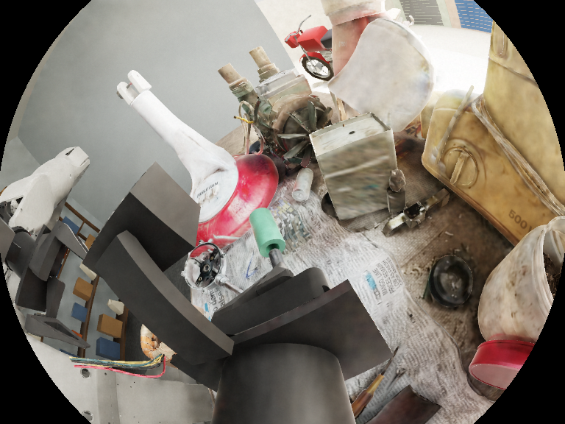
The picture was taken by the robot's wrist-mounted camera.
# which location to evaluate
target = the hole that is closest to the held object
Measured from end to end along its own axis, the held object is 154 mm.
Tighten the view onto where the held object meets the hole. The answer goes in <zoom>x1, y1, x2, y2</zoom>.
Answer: <zoom>220, 200, 320, 300</zoom>
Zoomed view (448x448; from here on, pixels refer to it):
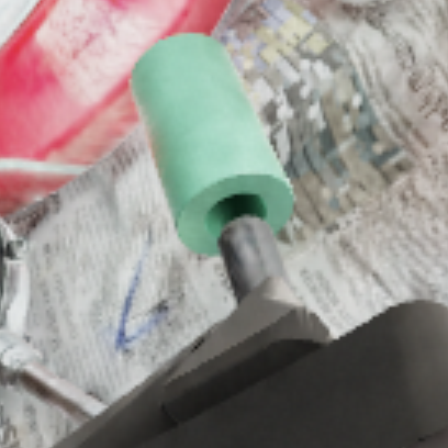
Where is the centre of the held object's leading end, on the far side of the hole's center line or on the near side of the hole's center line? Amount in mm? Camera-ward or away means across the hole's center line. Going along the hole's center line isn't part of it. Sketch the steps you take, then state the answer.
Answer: Leading end at (242, 229), hole at (236, 216)
Gap along the axis ≈ 6.0 mm
Pushed straight in, it lands at (234, 210)
Its miss has a component of 6.1 px to the near side
Scale that way ≈ 2.73 px/mm
Offset = 6.1 / 2.73 = 2.2 mm
So: near side, 2.2 mm
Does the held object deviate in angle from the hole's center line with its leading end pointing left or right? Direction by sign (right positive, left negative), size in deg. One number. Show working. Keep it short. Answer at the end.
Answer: Leading end at (242, 229)
10 mm back along its center line: (254, 265)
If it were straight, that would be at (255, 263)
The difference has a component of 1.7 px left
At about 4.6 px/mm, that's 1.7 / 4.6 = 0.4 mm
Its back end leans asin(0.4 / 10) = 2° that way, so its leading end points right
So: 2
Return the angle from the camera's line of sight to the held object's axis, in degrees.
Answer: 56°
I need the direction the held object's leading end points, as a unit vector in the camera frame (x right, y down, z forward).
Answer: [-0.30, -0.65, 0.70]
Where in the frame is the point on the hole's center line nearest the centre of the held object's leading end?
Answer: (244, 235)
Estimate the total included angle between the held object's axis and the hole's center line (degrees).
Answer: 4°
